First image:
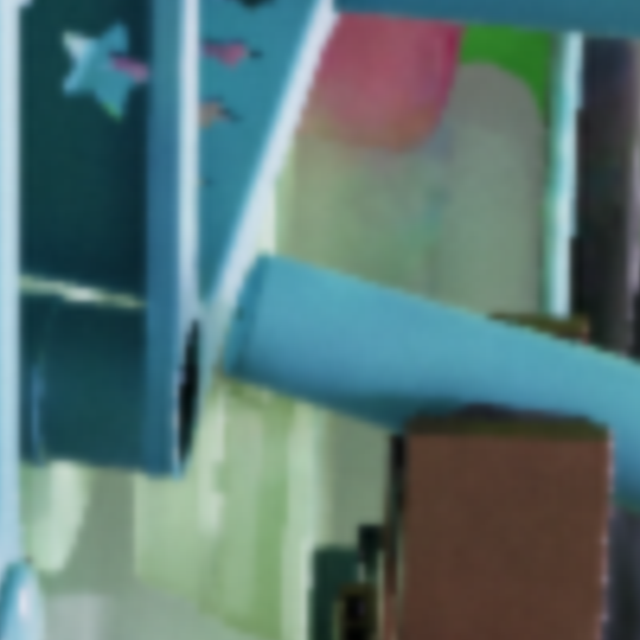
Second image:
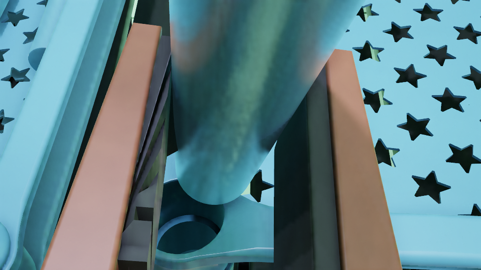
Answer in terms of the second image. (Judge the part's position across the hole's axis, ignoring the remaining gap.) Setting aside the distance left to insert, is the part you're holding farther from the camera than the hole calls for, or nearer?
Farther
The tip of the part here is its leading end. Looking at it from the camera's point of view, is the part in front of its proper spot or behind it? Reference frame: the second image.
behind
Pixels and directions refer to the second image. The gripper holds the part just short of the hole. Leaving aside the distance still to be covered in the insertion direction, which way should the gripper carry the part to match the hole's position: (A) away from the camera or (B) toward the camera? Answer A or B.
B
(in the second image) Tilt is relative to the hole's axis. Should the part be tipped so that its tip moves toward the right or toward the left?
Its tip should move toward the right.
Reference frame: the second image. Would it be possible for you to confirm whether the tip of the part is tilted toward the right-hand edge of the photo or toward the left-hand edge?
It is tilted toward the left-hand edge.
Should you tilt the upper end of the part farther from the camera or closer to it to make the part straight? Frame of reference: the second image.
farther
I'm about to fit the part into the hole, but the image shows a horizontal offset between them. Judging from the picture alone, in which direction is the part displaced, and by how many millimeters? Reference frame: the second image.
Right, 8.8 mm.
